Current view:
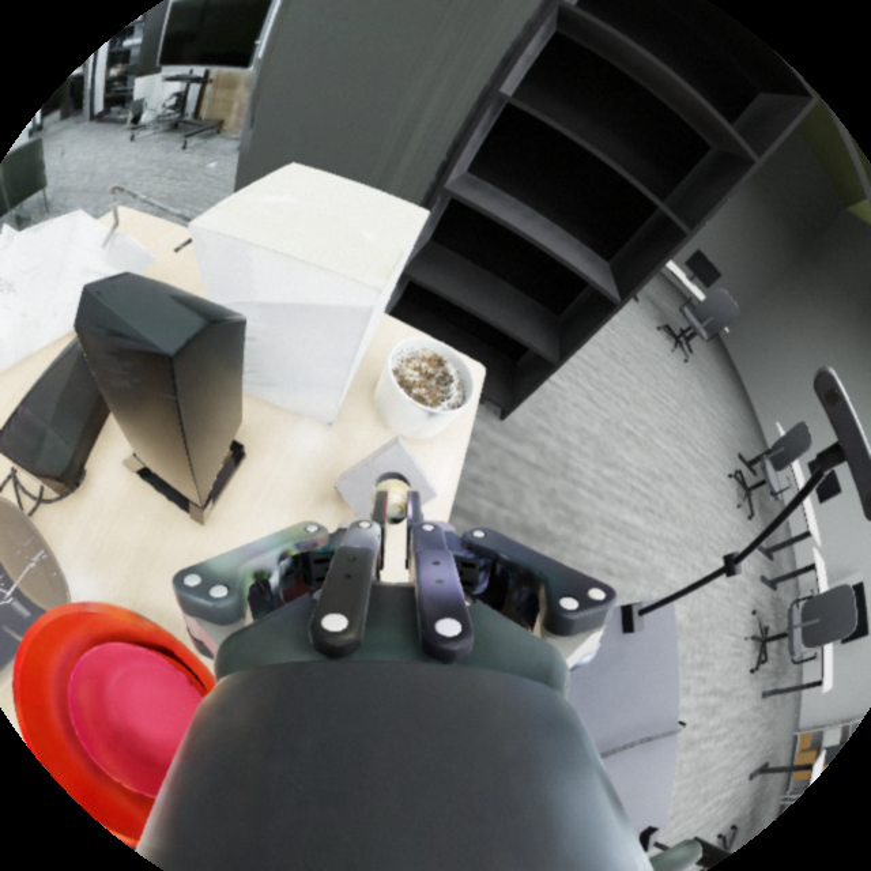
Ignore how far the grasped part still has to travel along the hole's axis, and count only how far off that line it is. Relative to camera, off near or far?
Near
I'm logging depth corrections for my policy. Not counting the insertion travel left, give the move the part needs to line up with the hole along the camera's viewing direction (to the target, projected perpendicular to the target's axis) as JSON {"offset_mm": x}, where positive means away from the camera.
{"offset_mm": 6.9}
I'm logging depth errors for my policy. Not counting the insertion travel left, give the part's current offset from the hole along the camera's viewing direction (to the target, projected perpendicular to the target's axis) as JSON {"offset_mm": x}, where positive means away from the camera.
{"offset_mm": -6.9}
